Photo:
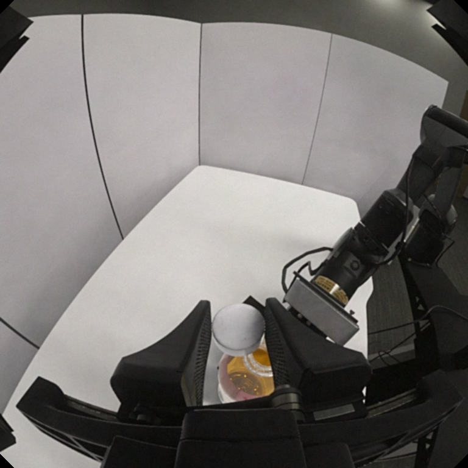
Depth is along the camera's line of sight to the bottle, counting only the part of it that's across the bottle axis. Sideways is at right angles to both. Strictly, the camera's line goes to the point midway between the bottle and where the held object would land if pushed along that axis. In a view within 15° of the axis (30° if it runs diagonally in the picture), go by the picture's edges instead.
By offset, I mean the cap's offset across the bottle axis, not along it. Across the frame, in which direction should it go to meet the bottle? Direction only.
right
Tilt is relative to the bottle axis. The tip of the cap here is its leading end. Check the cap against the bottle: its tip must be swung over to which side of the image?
Left
